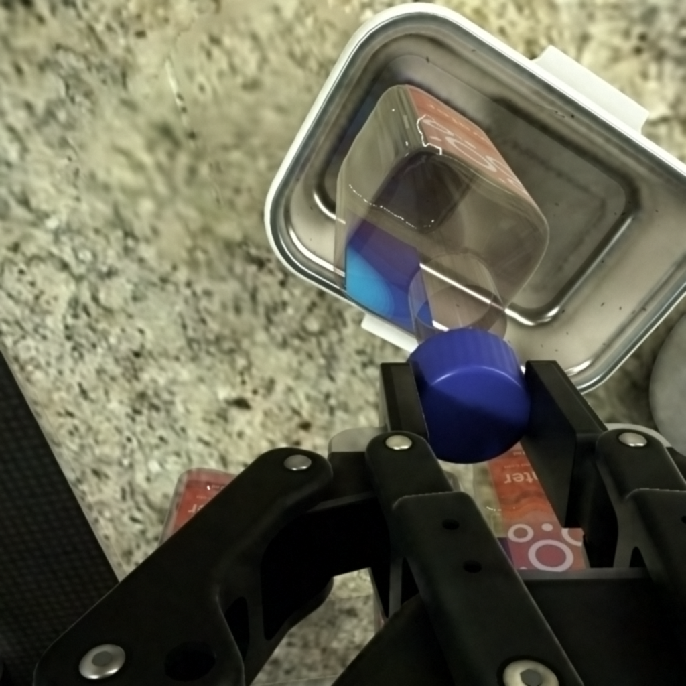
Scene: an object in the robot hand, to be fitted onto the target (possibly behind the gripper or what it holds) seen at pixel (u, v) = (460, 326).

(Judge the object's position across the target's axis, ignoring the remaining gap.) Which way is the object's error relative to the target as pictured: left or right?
Left

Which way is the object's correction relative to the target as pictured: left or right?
Right

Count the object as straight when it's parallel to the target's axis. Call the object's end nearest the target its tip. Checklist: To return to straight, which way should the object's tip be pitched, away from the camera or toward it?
The tip should be pitched 2° away from the camera.

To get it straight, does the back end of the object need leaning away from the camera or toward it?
Toward the camera

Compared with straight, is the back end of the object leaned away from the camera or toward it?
Away from the camera

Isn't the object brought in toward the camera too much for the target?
No

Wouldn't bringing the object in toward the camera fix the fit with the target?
Yes
